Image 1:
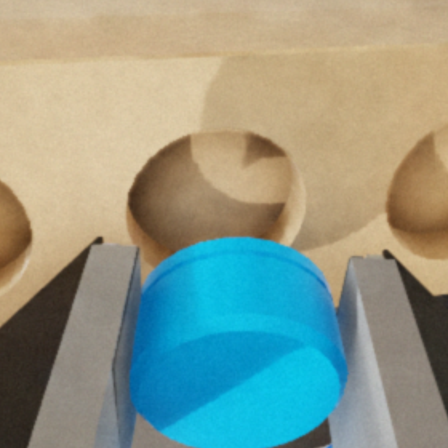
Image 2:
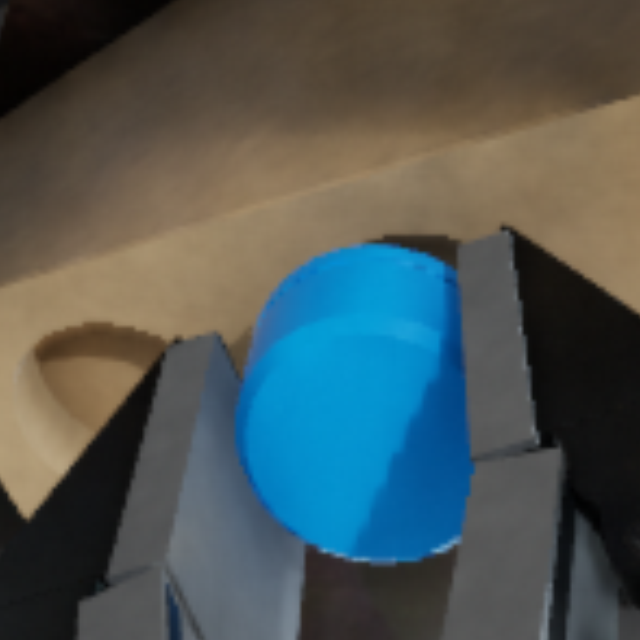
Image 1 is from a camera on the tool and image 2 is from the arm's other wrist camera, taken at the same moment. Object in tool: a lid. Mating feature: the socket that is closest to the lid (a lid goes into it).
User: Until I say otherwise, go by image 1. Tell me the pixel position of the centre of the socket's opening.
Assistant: (218, 212)
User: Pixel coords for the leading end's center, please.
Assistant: (235, 308)
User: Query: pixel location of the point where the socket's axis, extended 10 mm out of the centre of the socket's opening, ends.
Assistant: (227, 246)
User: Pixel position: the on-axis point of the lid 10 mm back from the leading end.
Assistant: (237, 362)
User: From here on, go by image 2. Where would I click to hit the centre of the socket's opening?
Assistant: (428, 334)
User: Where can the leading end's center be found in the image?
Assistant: (380, 362)
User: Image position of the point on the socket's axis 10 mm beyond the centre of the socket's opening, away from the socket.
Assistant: (420, 394)
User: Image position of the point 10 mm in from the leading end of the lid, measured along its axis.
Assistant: (374, 416)
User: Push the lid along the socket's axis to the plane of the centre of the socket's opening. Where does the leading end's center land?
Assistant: (394, 279)
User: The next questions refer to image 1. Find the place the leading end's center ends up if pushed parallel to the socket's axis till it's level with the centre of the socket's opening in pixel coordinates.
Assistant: (221, 255)
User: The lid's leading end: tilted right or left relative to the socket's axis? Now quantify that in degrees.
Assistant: 8.8° right
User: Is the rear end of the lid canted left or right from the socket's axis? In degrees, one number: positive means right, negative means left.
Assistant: -8.8
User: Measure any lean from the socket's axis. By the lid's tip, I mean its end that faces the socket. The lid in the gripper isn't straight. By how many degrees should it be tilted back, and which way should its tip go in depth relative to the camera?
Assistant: 5.7°, tip away from the camera
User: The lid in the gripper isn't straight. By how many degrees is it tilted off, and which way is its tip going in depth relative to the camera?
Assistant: 5.7°, tip toward the camera
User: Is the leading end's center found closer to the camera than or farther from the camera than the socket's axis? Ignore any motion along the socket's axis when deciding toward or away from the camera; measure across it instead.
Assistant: farther
